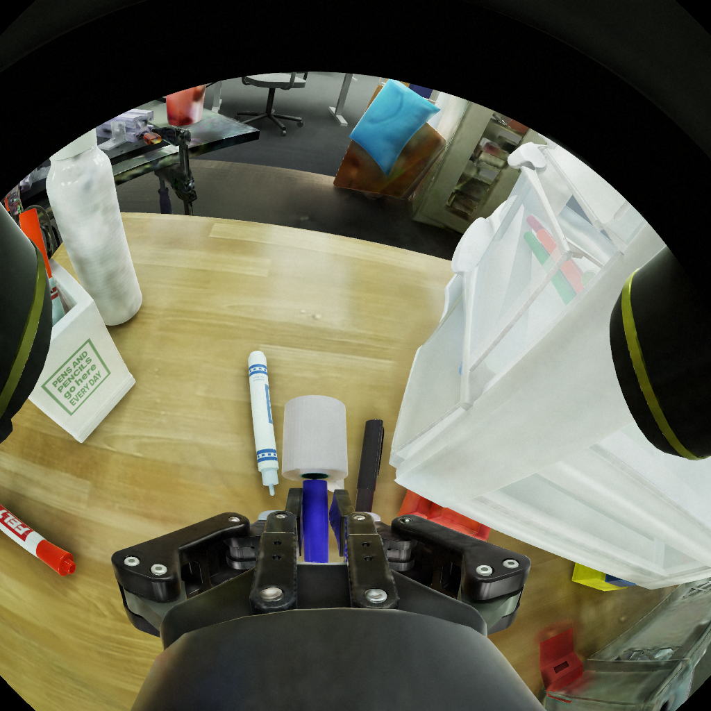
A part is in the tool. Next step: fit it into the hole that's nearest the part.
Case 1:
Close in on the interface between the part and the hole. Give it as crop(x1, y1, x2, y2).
crop(250, 440, 380, 570)
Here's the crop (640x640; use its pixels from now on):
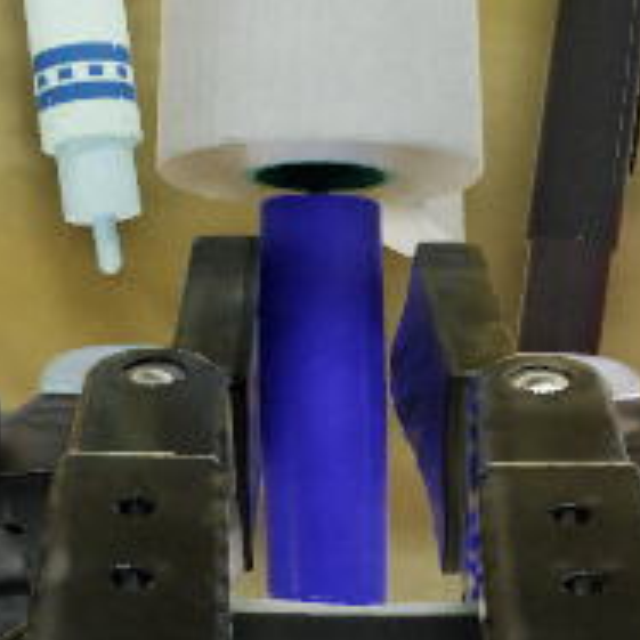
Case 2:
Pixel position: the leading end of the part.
(319, 204)
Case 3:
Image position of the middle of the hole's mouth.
(319, 177)
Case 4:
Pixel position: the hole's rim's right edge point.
(386, 177)
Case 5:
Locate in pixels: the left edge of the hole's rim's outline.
(252, 176)
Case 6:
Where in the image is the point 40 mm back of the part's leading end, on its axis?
(326, 556)
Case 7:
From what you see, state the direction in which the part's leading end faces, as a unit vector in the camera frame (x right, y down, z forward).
[-0.05, -0.83, 0.55]
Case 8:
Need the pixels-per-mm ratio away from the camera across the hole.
1.9
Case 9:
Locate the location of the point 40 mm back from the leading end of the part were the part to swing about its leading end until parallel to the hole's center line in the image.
(325, 556)
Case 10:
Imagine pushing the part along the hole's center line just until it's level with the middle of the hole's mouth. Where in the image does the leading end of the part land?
(319, 183)
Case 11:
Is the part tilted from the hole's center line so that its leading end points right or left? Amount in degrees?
0 degrees
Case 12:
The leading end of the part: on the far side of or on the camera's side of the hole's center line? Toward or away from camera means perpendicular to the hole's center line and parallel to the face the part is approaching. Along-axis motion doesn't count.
Far side
